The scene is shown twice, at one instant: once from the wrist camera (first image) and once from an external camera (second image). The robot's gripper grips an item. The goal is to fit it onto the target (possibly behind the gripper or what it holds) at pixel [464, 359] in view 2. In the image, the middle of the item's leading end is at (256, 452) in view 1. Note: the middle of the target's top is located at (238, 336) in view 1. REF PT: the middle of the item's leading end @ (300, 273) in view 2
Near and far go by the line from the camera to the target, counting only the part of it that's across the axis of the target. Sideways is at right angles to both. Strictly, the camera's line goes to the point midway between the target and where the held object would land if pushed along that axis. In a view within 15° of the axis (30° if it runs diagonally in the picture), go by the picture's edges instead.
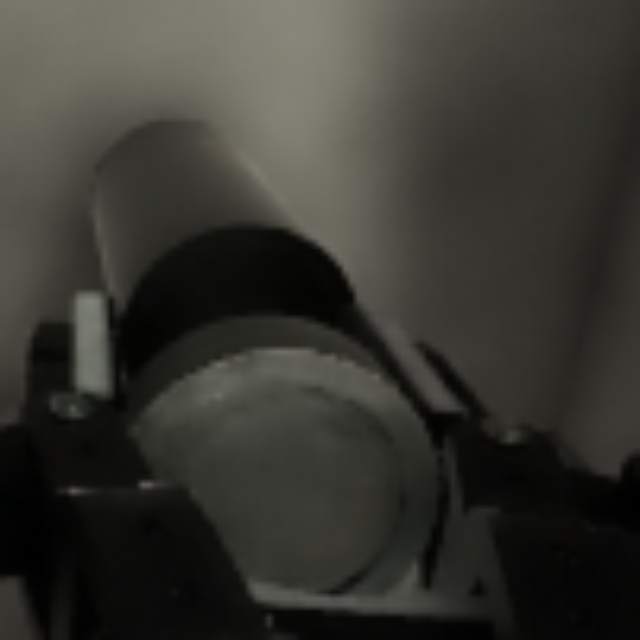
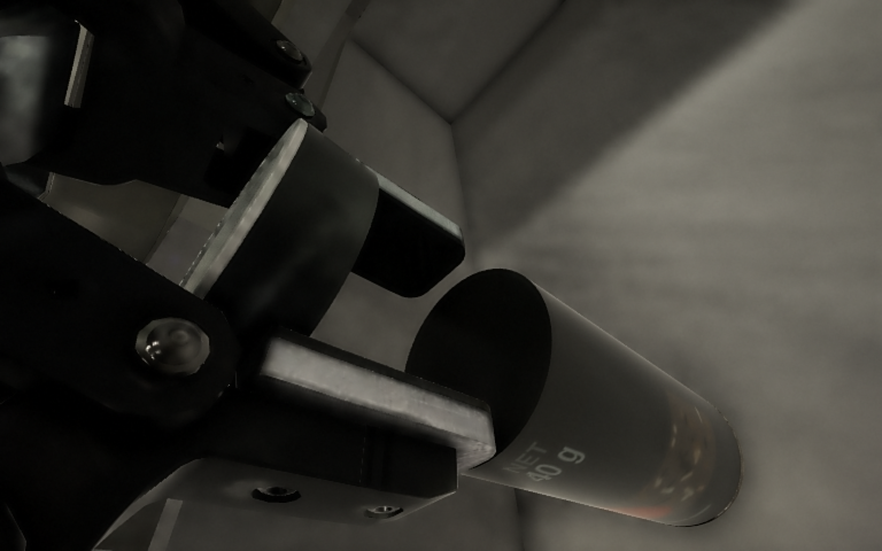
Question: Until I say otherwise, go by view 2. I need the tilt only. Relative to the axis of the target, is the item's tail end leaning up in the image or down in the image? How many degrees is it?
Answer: Up, 3°
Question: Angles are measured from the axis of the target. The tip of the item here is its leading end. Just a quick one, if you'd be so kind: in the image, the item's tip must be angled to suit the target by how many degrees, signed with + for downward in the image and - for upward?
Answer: -3°
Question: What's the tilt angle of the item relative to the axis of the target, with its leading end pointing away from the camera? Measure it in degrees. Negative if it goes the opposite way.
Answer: 0
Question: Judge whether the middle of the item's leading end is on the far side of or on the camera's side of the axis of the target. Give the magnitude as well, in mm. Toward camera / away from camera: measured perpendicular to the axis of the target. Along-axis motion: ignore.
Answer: Far side, 4 mm
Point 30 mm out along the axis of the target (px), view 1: (278, 423)
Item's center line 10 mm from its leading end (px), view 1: (269, 489)
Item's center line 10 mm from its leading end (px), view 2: (240, 241)
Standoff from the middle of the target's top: 35 mm
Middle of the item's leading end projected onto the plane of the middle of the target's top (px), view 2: (455, 347)
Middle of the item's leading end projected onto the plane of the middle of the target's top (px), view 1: (214, 347)
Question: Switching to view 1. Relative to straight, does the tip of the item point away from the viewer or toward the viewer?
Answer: away
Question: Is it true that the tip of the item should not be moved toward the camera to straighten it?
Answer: No
